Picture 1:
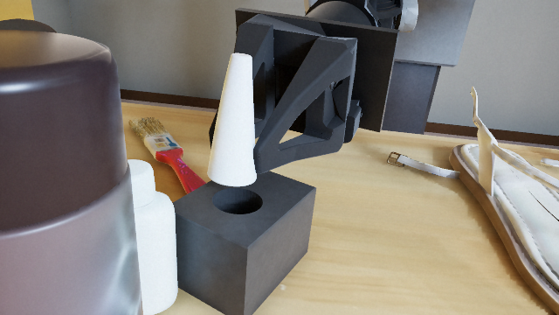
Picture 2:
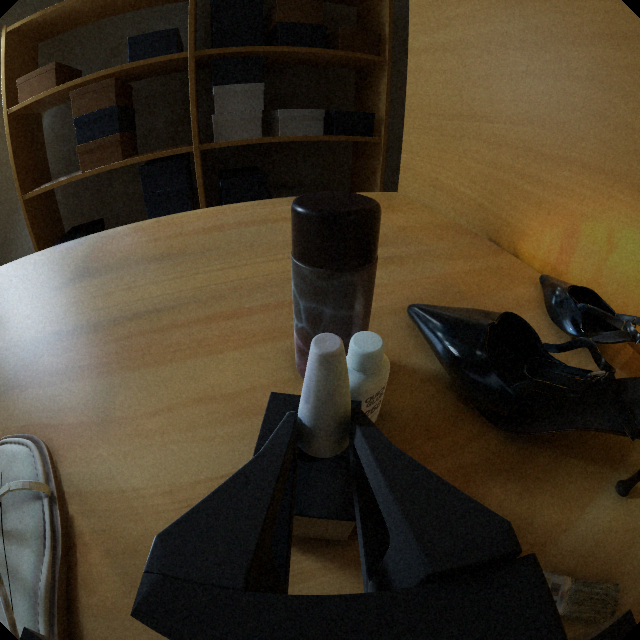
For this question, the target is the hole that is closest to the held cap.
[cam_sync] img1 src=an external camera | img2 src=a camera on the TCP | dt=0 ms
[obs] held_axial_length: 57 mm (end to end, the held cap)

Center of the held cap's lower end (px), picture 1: (231, 176)
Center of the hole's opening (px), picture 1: (237, 200)
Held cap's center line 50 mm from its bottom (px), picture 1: (240, 70)
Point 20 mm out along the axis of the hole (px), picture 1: (239, 162)
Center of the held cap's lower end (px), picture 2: (322, 434)
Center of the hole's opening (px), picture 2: (310, 439)
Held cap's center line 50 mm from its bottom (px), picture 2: (326, 357)
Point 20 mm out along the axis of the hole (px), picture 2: (310, 415)
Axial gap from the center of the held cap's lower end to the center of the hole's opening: 9.8 mm
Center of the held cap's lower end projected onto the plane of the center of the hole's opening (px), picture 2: (322, 445)
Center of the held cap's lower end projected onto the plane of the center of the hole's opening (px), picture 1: (231, 194)

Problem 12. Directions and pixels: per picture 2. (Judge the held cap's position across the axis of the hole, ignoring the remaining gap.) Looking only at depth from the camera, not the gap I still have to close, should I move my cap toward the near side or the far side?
Toward the far side.

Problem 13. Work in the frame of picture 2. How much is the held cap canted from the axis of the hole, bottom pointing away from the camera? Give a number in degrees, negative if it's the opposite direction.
5

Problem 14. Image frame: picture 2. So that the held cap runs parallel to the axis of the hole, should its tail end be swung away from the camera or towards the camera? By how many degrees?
Away, 5°

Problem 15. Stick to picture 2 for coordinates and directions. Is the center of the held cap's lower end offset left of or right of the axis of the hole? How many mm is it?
Right, 5.2 mm

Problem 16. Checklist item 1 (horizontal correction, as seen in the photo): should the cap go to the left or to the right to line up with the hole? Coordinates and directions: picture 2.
Left
